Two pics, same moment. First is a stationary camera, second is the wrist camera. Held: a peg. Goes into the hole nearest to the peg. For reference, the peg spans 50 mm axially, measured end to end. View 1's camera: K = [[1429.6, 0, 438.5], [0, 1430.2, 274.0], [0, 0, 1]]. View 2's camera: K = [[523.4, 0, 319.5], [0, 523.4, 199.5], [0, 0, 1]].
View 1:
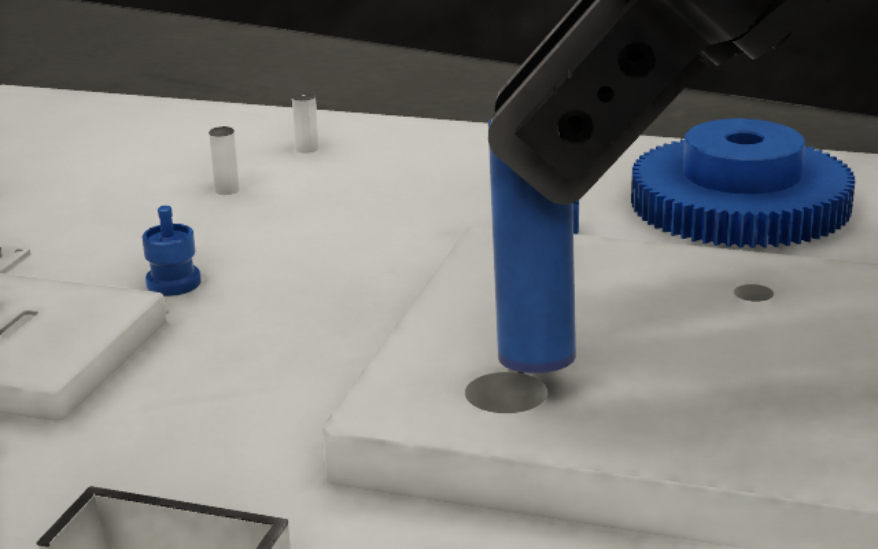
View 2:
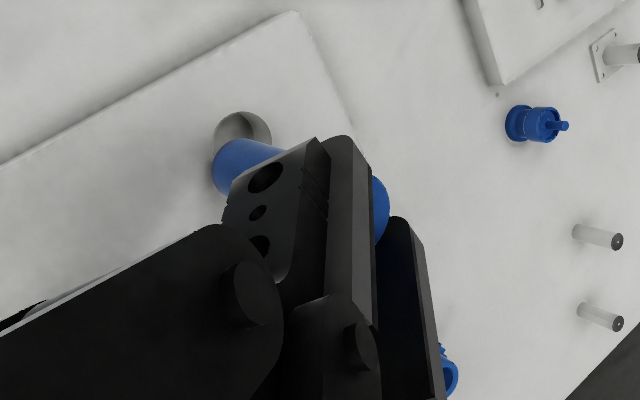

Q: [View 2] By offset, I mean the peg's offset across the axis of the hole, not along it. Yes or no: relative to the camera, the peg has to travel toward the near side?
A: No

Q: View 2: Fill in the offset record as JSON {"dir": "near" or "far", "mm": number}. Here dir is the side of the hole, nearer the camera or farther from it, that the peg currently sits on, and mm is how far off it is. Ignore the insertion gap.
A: {"dir": "near", "mm": 1.1}

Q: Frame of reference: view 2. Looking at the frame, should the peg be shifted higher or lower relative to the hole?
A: Higher

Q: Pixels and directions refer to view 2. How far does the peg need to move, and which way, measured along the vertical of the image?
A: 6.6 mm toward the top

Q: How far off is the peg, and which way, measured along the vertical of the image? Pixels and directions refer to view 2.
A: 6.6 mm toward the bottom

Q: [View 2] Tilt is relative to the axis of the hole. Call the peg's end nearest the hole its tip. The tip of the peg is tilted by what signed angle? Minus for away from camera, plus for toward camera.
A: +6°

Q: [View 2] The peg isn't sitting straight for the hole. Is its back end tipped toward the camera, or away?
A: Away
